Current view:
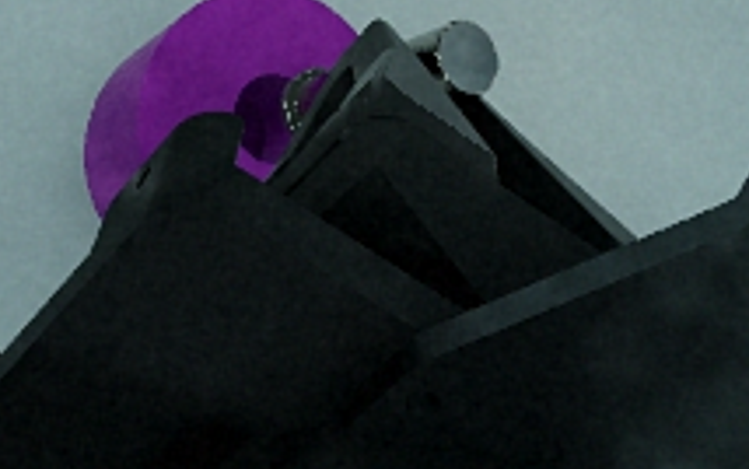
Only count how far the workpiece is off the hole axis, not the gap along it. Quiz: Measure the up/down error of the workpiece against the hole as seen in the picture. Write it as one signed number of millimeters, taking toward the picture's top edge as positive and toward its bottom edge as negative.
-2 mm
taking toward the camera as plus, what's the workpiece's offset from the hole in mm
-2 mm
